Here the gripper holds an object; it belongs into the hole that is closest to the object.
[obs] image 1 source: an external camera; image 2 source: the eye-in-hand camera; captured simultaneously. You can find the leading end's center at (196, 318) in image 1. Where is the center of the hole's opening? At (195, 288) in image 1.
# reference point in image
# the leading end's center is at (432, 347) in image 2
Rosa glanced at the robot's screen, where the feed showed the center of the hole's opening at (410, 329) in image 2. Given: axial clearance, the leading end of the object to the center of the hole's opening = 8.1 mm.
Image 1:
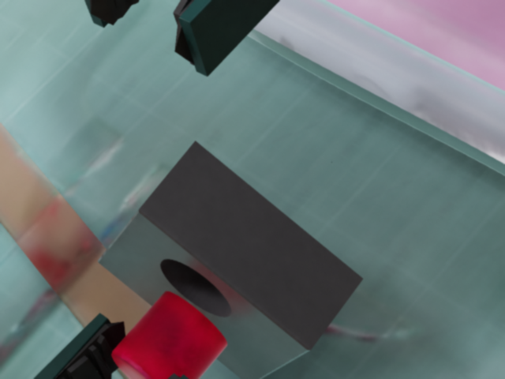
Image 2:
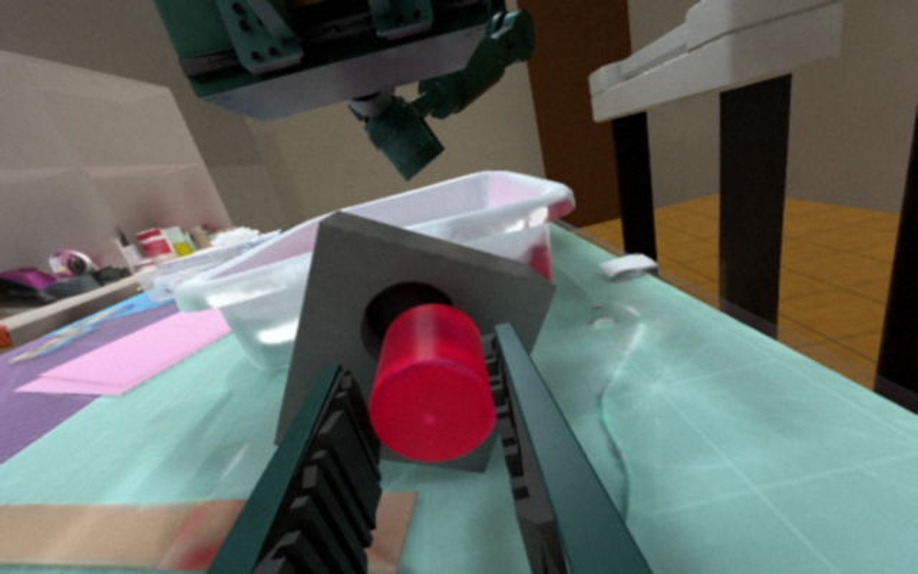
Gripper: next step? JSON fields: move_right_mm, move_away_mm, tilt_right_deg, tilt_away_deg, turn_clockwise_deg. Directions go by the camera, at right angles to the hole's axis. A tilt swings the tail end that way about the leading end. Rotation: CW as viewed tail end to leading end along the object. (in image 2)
{"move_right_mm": -5.9, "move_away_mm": -3.1, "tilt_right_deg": 5, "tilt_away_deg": -5, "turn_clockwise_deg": 0}

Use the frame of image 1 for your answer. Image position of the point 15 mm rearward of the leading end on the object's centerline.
(167, 351)

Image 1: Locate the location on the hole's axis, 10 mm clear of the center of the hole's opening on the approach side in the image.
(178, 310)

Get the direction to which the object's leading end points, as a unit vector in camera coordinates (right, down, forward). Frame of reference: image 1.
[0.64, -0.72, 0.27]

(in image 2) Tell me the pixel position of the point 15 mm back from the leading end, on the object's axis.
(432, 379)

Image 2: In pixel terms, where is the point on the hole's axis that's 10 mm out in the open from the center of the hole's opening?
(411, 343)

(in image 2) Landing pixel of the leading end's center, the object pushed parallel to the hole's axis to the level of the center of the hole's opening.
(430, 335)

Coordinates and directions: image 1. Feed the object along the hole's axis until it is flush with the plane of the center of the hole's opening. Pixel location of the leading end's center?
(209, 300)

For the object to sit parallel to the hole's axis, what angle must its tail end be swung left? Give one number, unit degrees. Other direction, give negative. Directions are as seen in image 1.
-3

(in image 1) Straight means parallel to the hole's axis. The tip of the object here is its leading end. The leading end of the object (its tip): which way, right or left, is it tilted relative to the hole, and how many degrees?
Right, 3°
